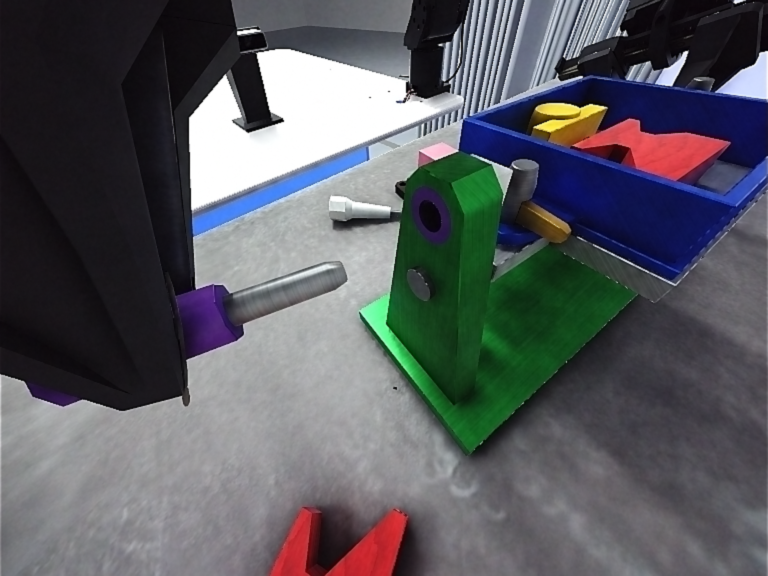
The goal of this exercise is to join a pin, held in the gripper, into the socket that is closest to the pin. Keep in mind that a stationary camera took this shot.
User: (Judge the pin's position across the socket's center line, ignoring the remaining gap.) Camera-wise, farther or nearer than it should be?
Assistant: Farther
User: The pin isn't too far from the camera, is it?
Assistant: Yes, it is.
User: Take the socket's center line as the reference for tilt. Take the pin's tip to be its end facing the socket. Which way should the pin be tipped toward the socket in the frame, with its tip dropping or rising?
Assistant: rising
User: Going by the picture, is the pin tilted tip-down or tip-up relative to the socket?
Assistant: tip-down
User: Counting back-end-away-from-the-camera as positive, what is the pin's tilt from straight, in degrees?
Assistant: 6 degrees
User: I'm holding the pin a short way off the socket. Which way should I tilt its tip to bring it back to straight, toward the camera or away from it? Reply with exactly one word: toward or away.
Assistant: away
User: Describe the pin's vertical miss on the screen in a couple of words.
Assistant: Too far down
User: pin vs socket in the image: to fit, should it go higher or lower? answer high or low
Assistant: high
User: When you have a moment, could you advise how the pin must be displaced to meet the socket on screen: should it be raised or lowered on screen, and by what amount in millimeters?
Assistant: Raised, 2.3 mm
